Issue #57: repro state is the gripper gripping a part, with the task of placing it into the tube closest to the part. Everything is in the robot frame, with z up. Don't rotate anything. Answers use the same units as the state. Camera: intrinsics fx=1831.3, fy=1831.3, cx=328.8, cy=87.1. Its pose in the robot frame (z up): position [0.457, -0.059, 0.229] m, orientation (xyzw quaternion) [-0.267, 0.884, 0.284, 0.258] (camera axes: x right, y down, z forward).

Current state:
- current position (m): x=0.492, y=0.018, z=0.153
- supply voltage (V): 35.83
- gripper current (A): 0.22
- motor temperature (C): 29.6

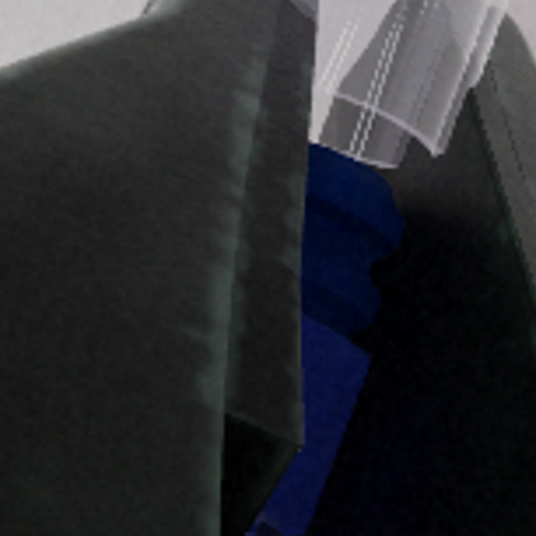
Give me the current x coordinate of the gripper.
0.492 m

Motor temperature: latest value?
29.6 C

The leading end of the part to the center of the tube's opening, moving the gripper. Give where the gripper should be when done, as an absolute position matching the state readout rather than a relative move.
x=0.493, y=0.015, z=0.152
